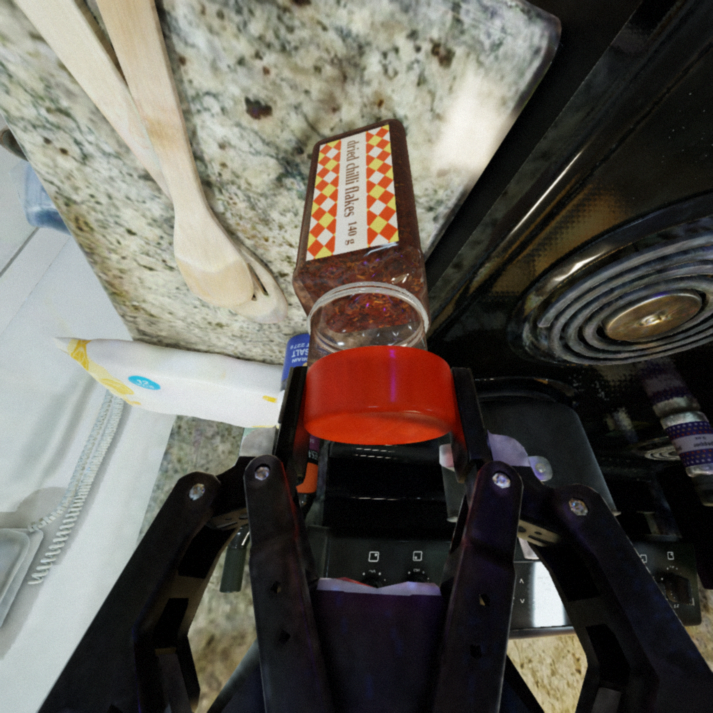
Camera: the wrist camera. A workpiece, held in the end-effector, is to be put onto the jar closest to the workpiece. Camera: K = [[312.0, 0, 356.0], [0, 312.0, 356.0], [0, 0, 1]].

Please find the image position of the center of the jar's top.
[367, 370]

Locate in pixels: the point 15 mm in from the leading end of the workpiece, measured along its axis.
[378, 413]

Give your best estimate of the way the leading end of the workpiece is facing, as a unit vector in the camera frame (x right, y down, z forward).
[0.01, -0.90, 0.44]

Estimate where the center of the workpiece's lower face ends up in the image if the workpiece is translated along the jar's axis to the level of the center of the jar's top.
[377, 367]

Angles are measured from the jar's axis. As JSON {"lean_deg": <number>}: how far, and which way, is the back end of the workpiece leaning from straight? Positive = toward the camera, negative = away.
{"lean_deg": -4.0}

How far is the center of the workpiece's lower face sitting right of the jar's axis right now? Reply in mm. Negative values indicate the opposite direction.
4.0

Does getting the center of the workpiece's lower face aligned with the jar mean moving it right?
No

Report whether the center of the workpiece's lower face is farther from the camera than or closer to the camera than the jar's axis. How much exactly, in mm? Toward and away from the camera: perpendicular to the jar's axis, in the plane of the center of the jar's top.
2.5 mm closer

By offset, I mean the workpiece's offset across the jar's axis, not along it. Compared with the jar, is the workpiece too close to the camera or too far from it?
Too close

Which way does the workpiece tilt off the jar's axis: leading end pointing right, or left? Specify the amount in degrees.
0.4° right
